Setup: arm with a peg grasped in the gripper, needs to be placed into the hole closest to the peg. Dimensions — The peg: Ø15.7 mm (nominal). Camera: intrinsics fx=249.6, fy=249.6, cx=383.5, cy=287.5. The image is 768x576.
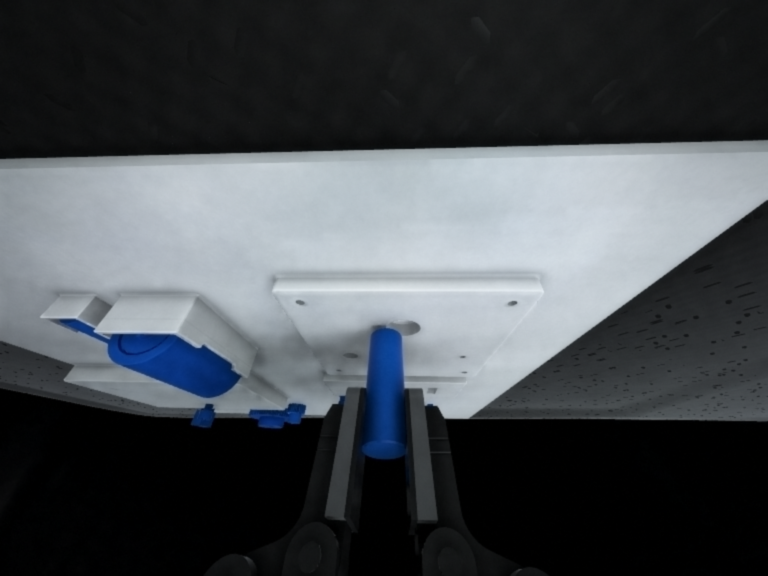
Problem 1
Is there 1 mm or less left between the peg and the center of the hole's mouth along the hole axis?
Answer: No

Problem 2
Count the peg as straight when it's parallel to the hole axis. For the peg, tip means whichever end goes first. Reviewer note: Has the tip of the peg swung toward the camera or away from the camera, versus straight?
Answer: The tip has swung 15° away from the camera.

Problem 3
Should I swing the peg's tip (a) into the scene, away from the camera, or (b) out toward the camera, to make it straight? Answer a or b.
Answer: b
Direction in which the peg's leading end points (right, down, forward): [0.02, -0.62, 0.79]
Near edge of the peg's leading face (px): [385, 327]
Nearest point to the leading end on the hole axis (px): [403, 338]
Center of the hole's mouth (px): [403, 328]
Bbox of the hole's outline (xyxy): [385, 320, 420, 336]

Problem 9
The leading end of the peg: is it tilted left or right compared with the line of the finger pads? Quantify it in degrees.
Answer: Left, 1°
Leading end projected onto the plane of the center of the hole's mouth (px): [386, 328]
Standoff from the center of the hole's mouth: 5.5 mm
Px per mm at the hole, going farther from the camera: 0.9
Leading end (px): [386, 338]
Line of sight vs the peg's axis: 50°
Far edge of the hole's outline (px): [402, 336]
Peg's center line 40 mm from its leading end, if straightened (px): [383, 431]
